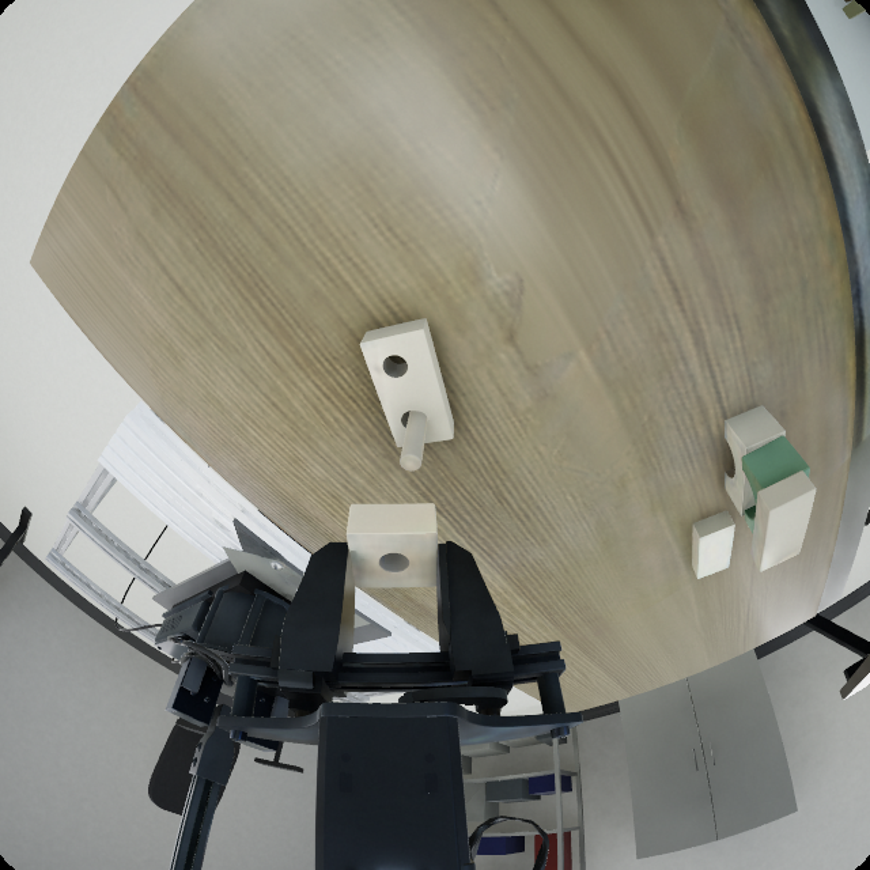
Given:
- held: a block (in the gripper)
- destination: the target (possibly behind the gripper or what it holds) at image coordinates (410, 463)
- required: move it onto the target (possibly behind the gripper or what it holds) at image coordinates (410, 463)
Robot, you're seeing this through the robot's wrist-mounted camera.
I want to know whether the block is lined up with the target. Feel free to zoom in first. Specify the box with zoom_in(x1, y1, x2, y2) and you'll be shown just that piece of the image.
zoom_in(300, 400, 470, 570)
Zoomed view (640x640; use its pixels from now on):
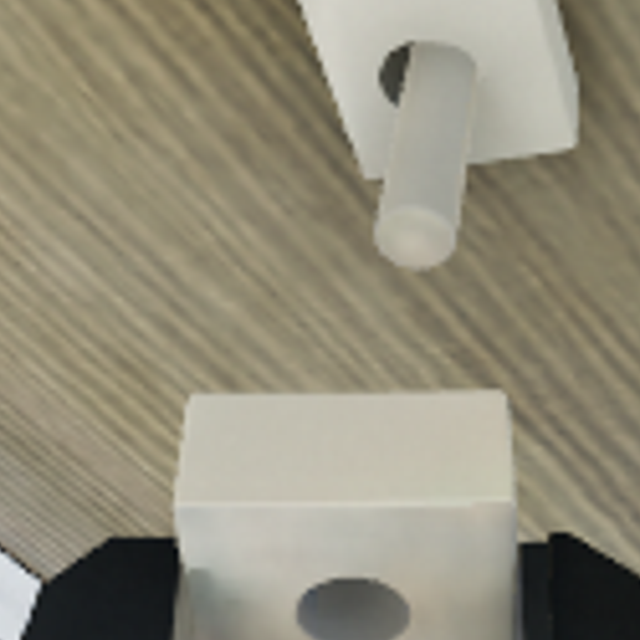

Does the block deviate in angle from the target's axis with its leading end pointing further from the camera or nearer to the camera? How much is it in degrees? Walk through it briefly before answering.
If it were straight, the block would be seen about 50° from end-on
It's seen about 45° from end-on
Its tail end leans 50 - 45 = 5° nearer to the camera, so its leading end points further from the camera
Answer: Further, 5 deg

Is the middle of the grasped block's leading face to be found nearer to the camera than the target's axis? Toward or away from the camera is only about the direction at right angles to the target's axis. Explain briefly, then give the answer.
Leading end at (353, 499), target at (415, 241)
Gap along the axis ≈ 33.3 mm
Pushed straight on, it lands at (391, 277)
Its miss has a component of 39.5 px further from the camera
Scale that way ≈ 6.71 px/mm
Offset = 39.5 / 6.71 = 5.9 mm
Answer: No
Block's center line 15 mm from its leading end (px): (351, 615)
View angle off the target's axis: 40 deg
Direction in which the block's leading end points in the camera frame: [-0.06, -0.53, 0.85]
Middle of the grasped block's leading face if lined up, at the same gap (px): (379, 463)
